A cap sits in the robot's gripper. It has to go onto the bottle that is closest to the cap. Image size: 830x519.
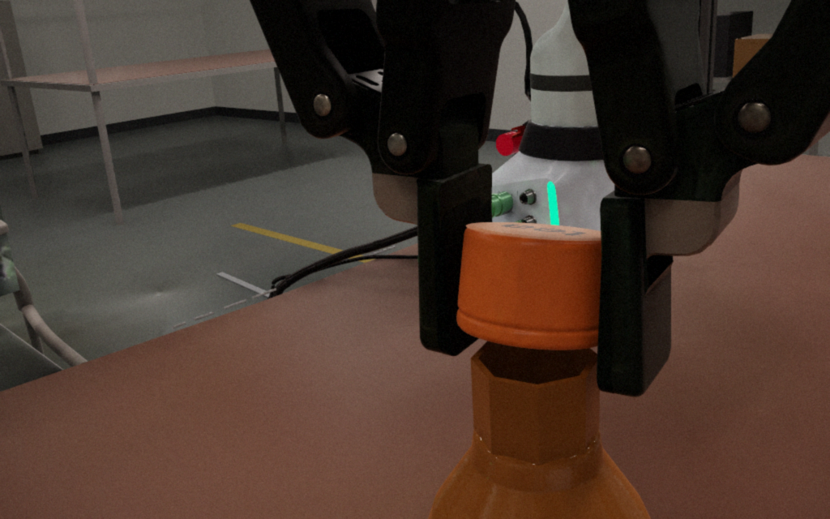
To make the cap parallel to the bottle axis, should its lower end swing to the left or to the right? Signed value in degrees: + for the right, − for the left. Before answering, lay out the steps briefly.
Lower end at (532, 331)
20 mm back along its center line: (540, 234)
If it were straight, that would be at (530, 238)
The difference has a component of 9.9 px to the right
At about 5.11 px/mm, that's 9.9 / 5.11 = 1.9 mm
Its top leans asin(1.9 / 20) = 5° that way, so its lower end points to the left
Answer: 5
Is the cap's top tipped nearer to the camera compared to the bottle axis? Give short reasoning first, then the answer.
If it were straight, the cap would be seen about 66° from end-on
It's seen about 77° from end-on
Its top leans 77 - 66 = 11° further from the camera, so its lower end points nearer to the camera
Answer: no
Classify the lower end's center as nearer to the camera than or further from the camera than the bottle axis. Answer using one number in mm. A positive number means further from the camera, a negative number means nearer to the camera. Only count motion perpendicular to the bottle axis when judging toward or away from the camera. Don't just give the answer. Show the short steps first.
Lower end at (532, 331), bottle at (534, 357)
Gap along the axis ≈ 4.5 mm
Pushed straight on, it lands at (532, 351)
Its miss has a component of 5.7 px further from the camera
Scale that way ≈ 2.17 px/mm
Offset = 5.7 / 2.17 = 2.6 mm
Answer: 2.6
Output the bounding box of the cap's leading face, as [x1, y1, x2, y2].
[456, 314, 610, 352]
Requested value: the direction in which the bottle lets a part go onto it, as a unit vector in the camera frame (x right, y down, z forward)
[0.07, 0.94, 0.32]
